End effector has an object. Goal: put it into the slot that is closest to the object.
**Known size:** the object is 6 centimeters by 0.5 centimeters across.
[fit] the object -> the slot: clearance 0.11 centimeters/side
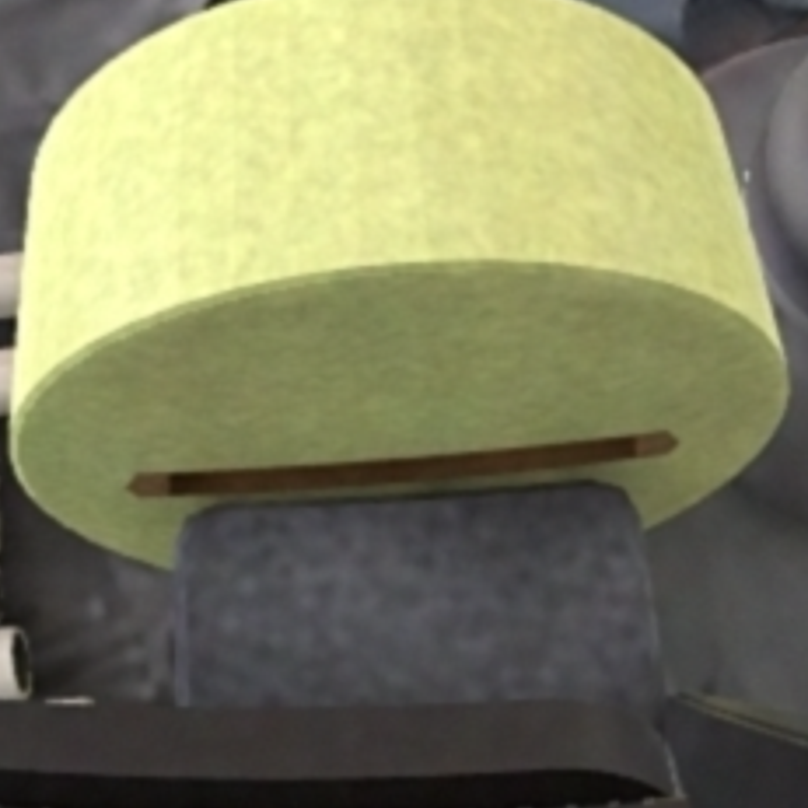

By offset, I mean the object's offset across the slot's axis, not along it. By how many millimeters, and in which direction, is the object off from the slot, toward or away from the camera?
6.2 mm away from the camera

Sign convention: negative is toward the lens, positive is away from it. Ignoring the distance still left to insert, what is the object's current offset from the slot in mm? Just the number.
6.2

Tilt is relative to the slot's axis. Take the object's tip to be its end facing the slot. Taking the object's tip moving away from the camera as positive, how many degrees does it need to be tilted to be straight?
5°

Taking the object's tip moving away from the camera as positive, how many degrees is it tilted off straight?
-5°

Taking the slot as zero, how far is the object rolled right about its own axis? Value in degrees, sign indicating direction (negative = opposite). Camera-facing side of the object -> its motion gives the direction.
+1

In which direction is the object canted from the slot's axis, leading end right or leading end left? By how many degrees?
1 degree right

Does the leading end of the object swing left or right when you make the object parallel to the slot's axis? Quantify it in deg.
1 degree left

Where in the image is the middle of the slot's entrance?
(404, 470)

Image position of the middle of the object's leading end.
(405, 493)

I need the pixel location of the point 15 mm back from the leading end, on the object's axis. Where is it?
(414, 604)

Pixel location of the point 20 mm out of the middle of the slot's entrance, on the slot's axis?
(418, 620)

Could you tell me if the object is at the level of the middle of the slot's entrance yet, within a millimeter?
Yes

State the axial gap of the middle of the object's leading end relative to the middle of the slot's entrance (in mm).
0.6

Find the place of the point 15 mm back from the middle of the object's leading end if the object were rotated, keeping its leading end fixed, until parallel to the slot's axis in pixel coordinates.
(416, 602)

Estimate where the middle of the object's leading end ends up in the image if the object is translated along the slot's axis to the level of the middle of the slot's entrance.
(405, 488)

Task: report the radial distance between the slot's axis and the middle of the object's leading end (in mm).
6.2
